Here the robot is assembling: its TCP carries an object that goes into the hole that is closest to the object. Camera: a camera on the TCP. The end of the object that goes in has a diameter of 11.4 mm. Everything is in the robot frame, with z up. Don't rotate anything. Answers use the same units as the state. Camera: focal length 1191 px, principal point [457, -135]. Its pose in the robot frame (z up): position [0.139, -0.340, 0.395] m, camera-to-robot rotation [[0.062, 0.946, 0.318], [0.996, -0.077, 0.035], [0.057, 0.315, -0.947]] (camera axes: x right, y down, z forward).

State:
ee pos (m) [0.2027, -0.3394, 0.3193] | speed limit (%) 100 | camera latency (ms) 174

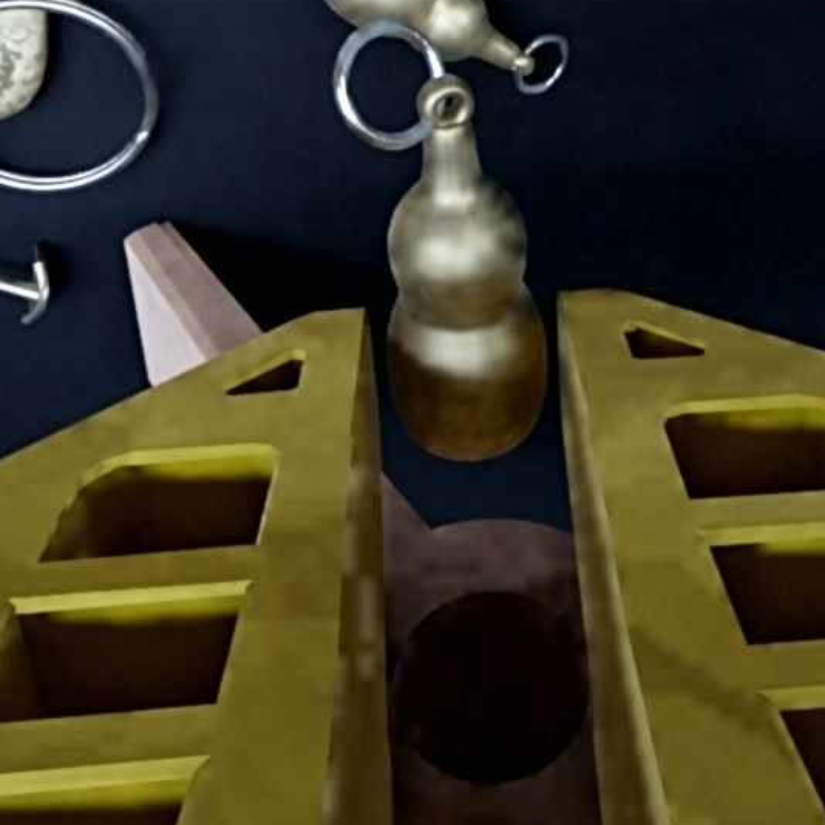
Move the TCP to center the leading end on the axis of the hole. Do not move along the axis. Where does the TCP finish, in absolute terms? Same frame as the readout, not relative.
[0.2027, -0.3395, 0.3219]
